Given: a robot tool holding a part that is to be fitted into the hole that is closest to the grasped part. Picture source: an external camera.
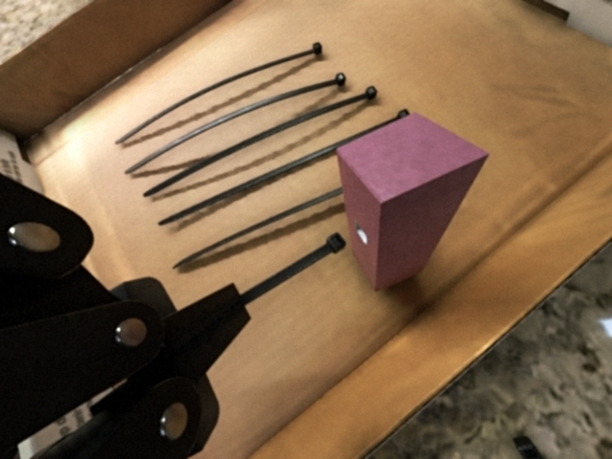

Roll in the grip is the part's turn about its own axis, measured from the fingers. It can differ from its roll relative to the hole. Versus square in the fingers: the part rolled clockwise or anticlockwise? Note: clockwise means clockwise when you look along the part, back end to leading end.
anticlockwise

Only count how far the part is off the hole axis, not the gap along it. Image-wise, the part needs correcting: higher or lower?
Lower

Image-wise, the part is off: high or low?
High

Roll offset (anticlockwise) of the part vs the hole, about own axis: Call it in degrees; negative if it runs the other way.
-13.1

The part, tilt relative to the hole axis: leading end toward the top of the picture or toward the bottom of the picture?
up

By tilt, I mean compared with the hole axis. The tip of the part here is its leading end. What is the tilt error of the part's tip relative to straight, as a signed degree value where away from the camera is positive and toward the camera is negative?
+8.2°

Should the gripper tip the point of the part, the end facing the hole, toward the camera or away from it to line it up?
Toward the camera

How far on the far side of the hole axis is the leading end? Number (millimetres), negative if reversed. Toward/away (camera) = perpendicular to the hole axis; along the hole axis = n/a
7.6

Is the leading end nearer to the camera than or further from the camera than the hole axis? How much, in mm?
further, 7.6 mm

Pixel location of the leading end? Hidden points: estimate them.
(342, 239)

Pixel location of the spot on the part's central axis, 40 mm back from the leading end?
(260, 286)

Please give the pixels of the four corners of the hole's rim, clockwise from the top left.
(355, 220), (366, 236), (366, 245), (356, 229)

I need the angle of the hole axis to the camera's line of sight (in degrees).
77.1°

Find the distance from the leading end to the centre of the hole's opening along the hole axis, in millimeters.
6.8 mm

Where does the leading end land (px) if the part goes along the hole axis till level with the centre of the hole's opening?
(356, 232)

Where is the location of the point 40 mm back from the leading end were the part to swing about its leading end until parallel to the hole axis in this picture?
(260, 276)
